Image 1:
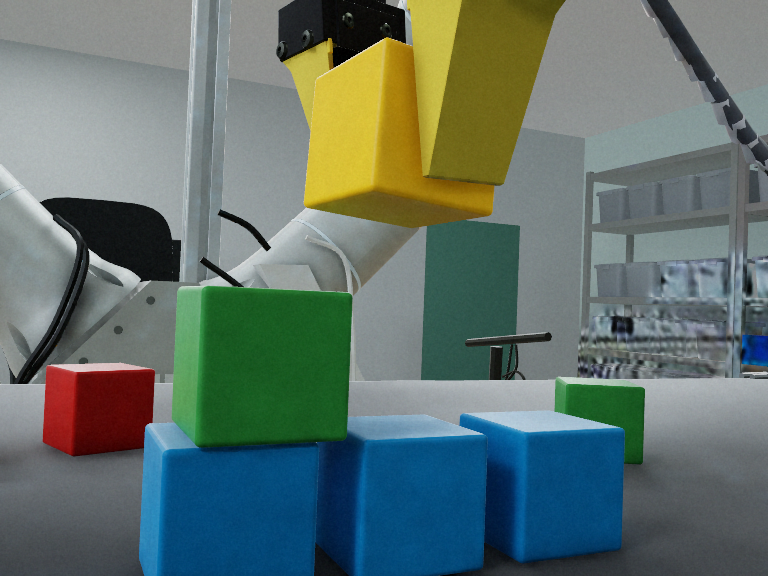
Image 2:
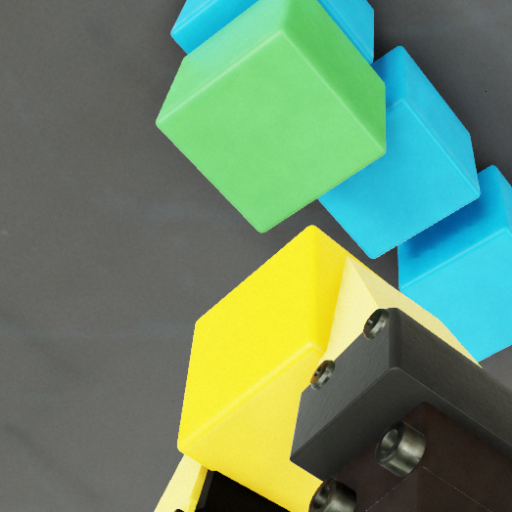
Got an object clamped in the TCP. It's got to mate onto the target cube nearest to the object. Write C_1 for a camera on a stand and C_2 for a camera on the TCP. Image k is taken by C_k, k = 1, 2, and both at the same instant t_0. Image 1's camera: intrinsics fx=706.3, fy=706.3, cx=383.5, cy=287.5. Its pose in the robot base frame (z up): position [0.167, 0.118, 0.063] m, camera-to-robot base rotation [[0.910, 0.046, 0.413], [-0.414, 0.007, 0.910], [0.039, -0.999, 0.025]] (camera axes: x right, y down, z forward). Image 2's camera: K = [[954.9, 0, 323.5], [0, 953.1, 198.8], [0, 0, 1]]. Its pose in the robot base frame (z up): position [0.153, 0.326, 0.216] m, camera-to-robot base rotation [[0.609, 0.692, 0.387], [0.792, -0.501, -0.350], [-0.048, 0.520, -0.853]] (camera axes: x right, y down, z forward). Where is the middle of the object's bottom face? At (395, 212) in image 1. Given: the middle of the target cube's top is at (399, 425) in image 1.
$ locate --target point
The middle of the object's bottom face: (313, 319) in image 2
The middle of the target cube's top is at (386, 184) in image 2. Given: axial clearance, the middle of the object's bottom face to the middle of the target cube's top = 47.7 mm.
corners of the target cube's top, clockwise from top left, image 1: (315, 416), (426, 413), (490, 434), (364, 440)
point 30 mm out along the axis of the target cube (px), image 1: (404, 295)
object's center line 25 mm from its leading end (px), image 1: (404, 98)
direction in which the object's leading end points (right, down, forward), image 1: [-0.09, 0.99, -0.08]
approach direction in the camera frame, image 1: [-0.04, 1.00, -0.03]
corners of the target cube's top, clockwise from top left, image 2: (289, 170), (403, 96), (483, 197), (371, 263)
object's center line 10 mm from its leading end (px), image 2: (314, 358)
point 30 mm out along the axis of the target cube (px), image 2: (388, 263)
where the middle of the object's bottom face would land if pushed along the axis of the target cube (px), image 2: (326, 182)
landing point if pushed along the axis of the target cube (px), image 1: (386, 435)
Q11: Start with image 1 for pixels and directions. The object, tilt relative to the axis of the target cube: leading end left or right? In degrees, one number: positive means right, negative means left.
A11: -2.6
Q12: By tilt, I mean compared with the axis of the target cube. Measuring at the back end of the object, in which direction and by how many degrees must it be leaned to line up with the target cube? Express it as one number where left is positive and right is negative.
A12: +2.6°
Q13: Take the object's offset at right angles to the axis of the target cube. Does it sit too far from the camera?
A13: No.
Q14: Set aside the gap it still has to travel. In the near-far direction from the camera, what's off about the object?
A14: It's too near the camera.
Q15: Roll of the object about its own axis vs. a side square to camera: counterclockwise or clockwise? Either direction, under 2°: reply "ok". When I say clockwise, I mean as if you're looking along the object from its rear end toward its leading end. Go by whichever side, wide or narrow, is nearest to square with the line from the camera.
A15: counterclockwise
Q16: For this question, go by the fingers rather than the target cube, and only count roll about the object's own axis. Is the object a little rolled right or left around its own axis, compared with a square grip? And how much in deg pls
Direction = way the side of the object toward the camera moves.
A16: left, 6.7°
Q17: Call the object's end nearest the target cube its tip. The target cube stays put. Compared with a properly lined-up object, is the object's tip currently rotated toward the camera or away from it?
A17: The tip is rotated 3.0° toward the camera.
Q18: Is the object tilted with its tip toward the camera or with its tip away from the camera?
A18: It's tilted 3.0° with its tip toward the camera.
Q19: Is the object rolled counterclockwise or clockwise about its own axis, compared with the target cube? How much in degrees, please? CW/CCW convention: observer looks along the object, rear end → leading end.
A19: counterclockwise, 7.9°
